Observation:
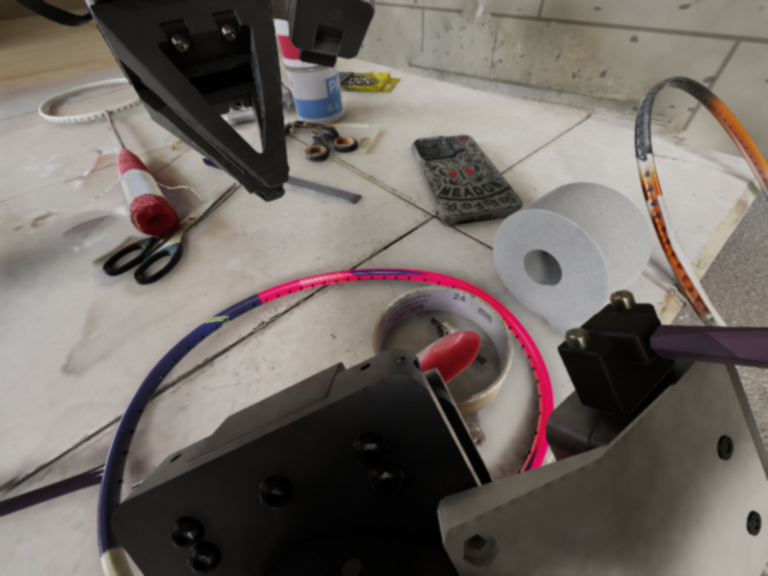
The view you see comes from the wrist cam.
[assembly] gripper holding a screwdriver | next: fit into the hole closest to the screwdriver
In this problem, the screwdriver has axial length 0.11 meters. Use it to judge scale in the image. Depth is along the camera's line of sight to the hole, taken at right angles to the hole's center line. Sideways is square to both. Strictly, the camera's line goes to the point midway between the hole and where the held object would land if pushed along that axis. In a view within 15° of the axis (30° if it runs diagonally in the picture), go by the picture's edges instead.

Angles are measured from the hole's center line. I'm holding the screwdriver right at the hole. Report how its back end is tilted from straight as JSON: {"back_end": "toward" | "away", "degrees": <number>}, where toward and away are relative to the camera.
{"back_end": "away", "degrees": 3}
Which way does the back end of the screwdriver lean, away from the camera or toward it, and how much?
Away from the camera, 3 degrees.
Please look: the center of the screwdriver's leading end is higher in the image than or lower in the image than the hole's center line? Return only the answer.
lower
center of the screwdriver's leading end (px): x=477, y=336
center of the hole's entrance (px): x=541, y=268
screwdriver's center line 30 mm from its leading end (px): x=434, y=366
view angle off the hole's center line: 46°
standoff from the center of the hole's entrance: 64.3 mm
